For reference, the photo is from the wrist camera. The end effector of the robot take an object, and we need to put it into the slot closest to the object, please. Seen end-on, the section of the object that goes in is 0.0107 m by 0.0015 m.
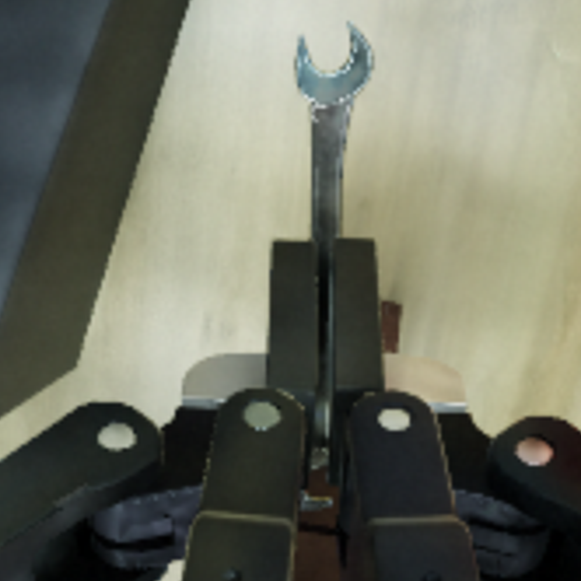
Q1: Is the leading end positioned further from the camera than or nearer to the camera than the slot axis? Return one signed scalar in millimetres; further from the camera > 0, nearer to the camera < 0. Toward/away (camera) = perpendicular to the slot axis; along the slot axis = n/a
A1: 4
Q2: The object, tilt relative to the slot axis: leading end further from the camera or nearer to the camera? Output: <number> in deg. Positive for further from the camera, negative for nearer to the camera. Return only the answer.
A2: -14
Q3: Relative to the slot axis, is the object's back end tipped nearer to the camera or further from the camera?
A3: further
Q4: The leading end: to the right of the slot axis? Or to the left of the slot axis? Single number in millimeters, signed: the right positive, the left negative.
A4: -3
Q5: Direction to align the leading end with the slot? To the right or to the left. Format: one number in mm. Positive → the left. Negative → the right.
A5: -3
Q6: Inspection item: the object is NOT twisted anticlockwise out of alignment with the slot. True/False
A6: False
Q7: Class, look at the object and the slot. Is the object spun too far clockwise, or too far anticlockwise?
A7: anticlockwise
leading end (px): (309, 510)
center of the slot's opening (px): (324, 530)
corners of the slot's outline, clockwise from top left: (294, 521), (356, 531), (354, 539), (292, 529)
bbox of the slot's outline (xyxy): [292, 521, 356, 539]
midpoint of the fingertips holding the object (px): (320, 287)
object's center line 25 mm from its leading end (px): (316, 391)
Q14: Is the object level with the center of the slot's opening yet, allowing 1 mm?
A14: yes
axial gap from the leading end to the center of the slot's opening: 1 mm
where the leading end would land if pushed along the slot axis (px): (309, 513)
